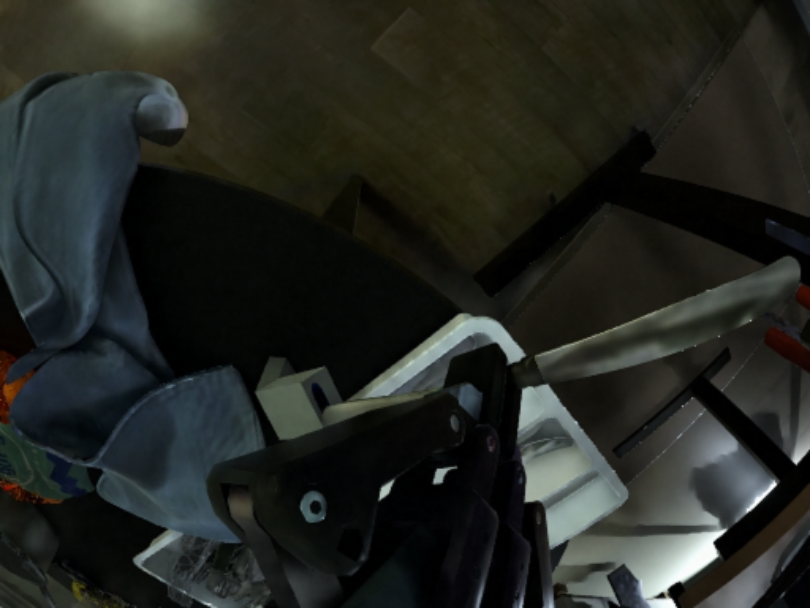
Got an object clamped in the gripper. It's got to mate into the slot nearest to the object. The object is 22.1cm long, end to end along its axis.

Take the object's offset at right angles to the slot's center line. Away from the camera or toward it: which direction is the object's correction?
Away from the camera.
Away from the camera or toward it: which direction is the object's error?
Toward the camera.
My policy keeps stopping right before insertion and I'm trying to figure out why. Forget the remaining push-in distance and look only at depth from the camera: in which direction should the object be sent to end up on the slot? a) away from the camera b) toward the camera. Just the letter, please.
a
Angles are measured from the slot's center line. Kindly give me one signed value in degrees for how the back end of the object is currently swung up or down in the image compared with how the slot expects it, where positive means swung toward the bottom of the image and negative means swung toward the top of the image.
-4°
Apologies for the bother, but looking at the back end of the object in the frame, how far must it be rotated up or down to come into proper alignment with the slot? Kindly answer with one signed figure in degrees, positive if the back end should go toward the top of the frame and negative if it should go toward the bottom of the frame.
-4°
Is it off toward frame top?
No
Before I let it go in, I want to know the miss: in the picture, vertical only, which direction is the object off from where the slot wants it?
Down
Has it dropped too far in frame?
Yes
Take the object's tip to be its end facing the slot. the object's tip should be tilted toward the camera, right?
no
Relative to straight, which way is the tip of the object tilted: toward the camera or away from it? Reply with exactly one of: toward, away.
toward
